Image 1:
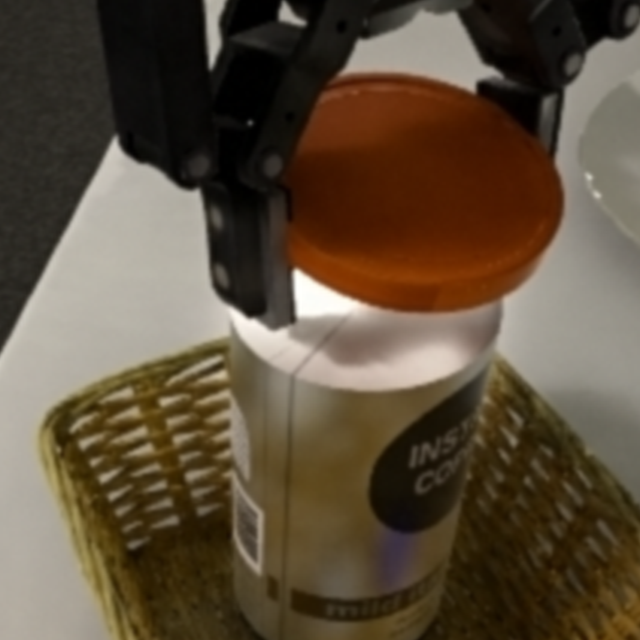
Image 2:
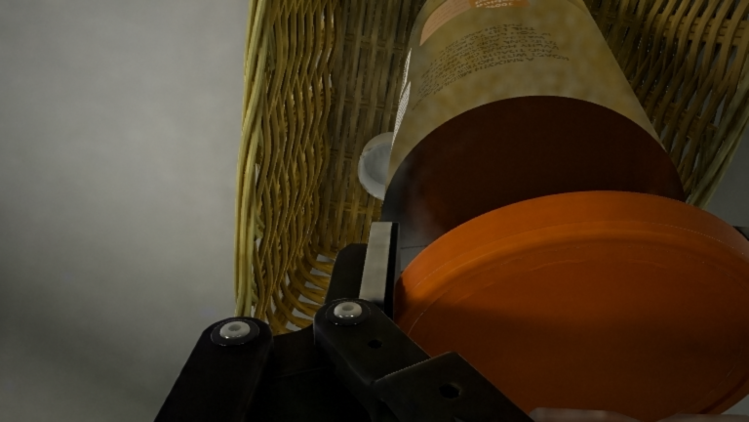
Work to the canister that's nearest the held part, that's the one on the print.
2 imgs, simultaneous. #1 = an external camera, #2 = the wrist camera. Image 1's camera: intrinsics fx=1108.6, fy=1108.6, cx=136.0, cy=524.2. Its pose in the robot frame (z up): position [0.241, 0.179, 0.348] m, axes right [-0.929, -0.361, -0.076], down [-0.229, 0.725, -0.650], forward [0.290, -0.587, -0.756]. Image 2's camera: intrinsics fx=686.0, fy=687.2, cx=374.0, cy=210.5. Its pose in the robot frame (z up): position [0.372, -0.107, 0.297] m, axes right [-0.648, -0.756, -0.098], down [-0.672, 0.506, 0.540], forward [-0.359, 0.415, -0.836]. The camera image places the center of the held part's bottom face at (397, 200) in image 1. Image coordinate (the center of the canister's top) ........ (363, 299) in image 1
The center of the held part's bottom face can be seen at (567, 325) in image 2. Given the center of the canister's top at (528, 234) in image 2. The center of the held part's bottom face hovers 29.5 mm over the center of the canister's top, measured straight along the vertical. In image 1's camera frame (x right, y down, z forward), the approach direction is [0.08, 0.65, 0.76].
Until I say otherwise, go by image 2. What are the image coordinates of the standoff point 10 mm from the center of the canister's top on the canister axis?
(532, 258)

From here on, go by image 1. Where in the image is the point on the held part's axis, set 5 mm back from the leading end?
(403, 185)

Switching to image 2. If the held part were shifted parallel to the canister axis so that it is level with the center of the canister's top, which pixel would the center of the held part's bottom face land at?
(551, 243)

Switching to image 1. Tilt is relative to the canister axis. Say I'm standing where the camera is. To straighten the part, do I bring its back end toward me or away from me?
Away

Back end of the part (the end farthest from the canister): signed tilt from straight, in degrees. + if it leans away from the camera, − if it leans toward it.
-7°

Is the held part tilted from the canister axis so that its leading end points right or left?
Left

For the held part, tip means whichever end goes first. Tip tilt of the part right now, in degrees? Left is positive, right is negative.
+10°

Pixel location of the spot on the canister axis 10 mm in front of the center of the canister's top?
(366, 268)

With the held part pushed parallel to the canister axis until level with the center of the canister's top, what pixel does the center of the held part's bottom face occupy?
(386, 296)

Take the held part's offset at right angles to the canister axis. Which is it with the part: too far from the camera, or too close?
Too far from the camera, 1.9 mm.

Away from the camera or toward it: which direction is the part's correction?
Toward the camera.

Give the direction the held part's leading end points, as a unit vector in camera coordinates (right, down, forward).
[-0.07, 0.53, 0.84]

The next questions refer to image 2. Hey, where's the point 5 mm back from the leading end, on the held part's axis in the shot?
(571, 345)
